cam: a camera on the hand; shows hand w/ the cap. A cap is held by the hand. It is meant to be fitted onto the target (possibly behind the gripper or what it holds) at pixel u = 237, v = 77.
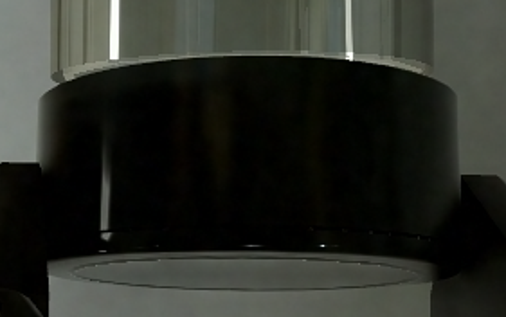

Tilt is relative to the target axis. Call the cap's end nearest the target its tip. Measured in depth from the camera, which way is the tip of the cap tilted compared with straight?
Away from the camera
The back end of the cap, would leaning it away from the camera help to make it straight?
Yes
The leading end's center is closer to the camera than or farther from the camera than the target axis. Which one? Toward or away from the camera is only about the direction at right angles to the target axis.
Closer
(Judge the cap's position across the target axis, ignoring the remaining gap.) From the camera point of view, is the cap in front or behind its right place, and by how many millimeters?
In front, 4 mm
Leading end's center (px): [241, 108]
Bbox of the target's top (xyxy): [61, 53, 424, 96]
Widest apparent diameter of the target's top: 363 px
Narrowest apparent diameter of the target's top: 42 px
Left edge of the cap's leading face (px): [39, 110]
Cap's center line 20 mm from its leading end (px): [242, 258]
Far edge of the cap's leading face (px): [241, 147]
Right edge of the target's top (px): [423, 74]
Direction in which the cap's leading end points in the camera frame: [0.03, -0.99, 0.17]
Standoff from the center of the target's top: 5 mm
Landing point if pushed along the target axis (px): [241, 74]
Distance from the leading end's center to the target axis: 4 mm
